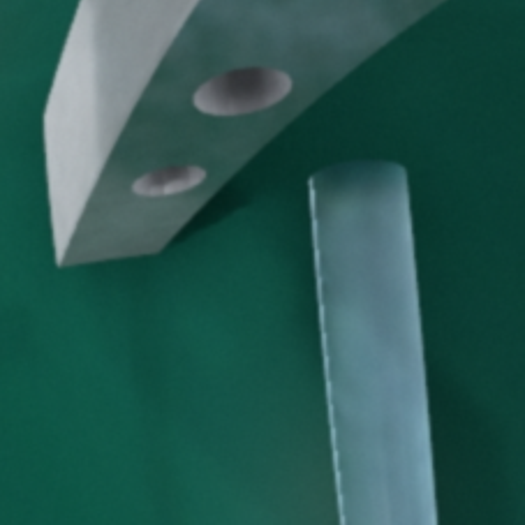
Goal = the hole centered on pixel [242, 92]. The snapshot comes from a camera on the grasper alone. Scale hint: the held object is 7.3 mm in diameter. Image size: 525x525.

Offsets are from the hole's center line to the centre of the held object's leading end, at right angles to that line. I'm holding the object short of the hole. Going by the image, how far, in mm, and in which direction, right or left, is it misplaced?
7.6 mm, right
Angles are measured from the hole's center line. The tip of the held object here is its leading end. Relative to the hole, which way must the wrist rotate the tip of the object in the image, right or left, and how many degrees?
Left, 6 degrees
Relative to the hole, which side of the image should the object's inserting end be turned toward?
Left
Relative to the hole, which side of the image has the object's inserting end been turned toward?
Right
